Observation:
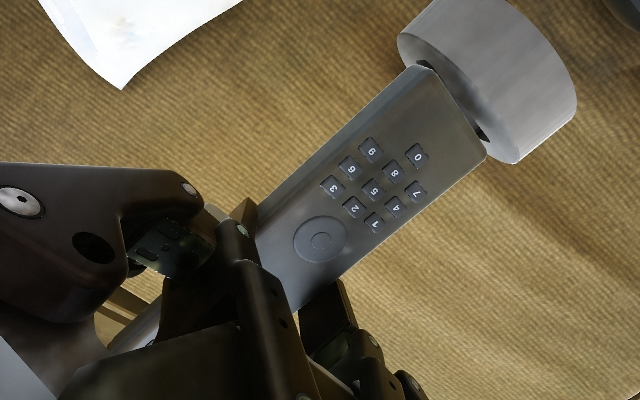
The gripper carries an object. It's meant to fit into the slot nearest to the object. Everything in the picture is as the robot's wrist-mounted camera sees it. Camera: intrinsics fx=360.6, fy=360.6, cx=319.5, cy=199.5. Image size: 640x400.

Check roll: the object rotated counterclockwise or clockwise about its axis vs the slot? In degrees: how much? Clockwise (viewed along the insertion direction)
13 degrees clockwise
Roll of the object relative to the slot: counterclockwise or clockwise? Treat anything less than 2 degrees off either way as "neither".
clockwise
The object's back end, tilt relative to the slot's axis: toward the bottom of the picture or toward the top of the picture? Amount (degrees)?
1 degree up
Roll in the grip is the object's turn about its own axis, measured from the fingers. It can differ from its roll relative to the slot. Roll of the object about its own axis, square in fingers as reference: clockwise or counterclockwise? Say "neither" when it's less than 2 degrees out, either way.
clockwise
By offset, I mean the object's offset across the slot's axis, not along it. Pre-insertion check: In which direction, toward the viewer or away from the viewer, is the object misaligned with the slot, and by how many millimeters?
Toward the viewer, 26 mm
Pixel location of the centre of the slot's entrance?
[452, 101]
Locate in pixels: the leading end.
[455, 108]
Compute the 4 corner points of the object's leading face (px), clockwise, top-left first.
[415, 59], [435, 66], [492, 154], [470, 141]
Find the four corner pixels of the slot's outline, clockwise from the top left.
[413, 60], [427, 59], [493, 144], [474, 136]
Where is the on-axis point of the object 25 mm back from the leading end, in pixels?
[401, 154]
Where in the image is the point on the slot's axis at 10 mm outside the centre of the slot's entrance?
[434, 118]
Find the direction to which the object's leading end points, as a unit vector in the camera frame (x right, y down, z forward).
[0.74, -0.65, -0.21]
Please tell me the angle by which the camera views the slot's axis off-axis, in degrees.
77
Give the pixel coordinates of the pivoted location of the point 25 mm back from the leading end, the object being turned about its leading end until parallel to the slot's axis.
[402, 155]
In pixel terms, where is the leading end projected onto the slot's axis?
[440, 112]
